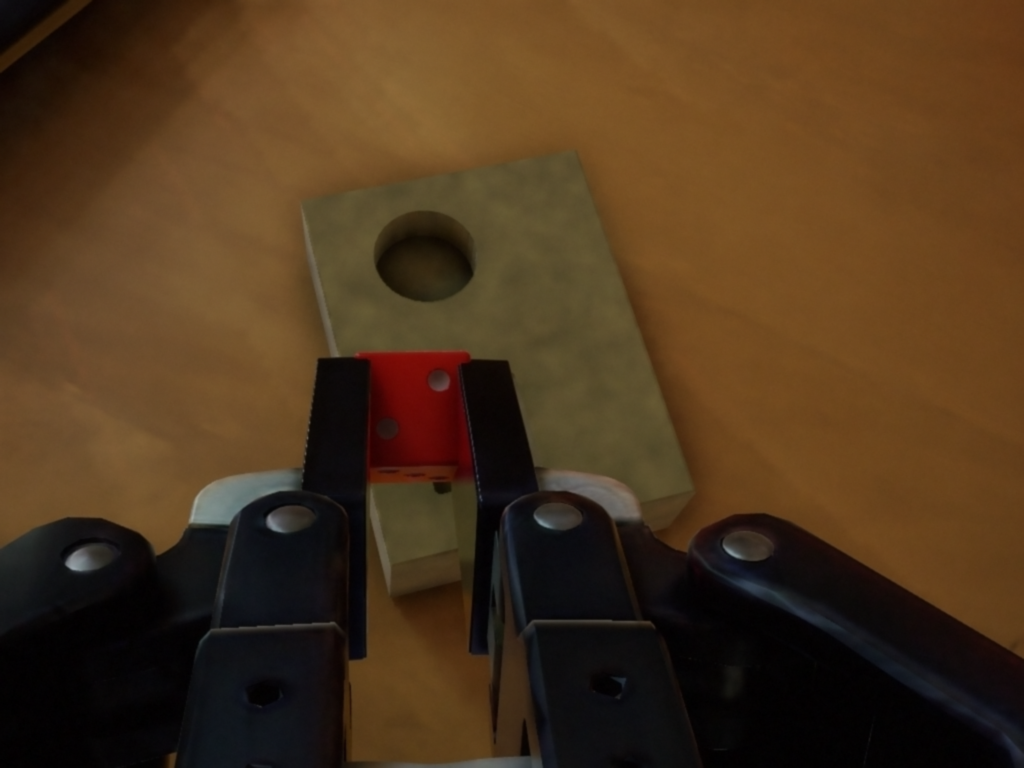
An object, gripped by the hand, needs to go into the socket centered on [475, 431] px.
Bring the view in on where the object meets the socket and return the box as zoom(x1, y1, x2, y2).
zoom(140, 220, 670, 750)
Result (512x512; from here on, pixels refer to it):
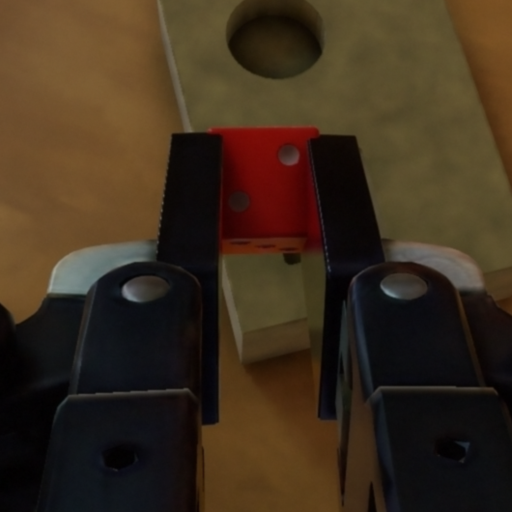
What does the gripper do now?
Tilt the object's rear end 10° to the far side, pivoting on its bottom. Roll it 13° counterclockwise, as seen from its rear end. Move the object 9.9 mm right and 13.2 mm to the far side. Then push it straight in.
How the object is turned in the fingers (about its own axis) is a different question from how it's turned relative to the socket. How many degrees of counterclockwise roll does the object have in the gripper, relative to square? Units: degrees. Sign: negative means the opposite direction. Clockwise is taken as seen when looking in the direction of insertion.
1
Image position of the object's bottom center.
[263, 202]
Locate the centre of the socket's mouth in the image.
[324, 204]
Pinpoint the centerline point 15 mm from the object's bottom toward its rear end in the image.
[264, 181]
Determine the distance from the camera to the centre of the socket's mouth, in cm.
20.5 cm
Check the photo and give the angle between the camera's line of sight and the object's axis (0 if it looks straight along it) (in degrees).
11°
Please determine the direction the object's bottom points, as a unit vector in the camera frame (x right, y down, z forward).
[-0.09, 0.23, 0.97]
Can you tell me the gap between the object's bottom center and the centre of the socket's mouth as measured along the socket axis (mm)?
31.9 mm
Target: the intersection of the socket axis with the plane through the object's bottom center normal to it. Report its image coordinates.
[339, 131]
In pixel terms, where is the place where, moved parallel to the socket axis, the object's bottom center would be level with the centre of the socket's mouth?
[258, 266]
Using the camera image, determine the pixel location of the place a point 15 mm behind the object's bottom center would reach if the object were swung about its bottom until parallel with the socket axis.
[265, 164]
